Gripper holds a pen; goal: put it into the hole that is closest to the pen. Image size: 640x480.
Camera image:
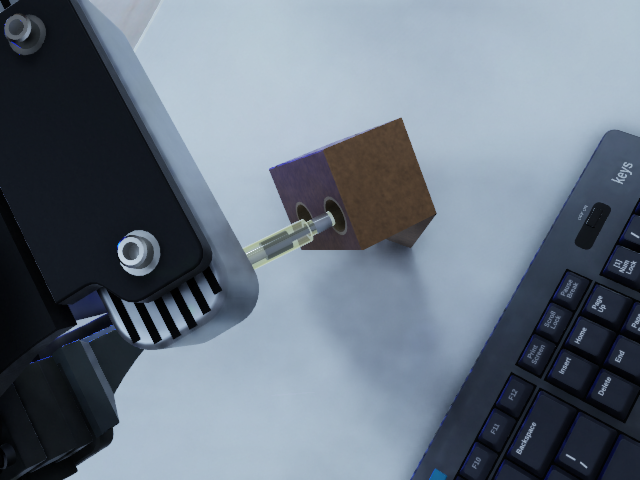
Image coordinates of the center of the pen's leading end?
[331, 217]
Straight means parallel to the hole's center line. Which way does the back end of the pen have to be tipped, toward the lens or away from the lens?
Toward the lens
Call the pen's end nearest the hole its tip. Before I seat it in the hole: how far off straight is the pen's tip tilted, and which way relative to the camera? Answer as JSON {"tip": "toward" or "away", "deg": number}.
{"tip": "toward", "deg": 6}
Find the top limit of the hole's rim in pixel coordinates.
[327, 199]
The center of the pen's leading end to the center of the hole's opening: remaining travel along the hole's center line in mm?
2.1 mm
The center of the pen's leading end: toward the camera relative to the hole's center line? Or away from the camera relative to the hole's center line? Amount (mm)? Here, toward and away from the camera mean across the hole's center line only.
Toward, 0.2 mm
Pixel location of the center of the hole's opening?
[335, 215]
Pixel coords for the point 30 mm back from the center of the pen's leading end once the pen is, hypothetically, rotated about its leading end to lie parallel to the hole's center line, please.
[267, 247]
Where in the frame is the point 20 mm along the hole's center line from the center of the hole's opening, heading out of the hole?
[293, 235]
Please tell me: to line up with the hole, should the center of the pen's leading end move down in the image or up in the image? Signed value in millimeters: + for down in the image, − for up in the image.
-0.1
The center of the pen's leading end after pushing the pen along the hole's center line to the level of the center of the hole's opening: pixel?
[335, 216]
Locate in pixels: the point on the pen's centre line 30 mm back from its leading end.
[265, 250]
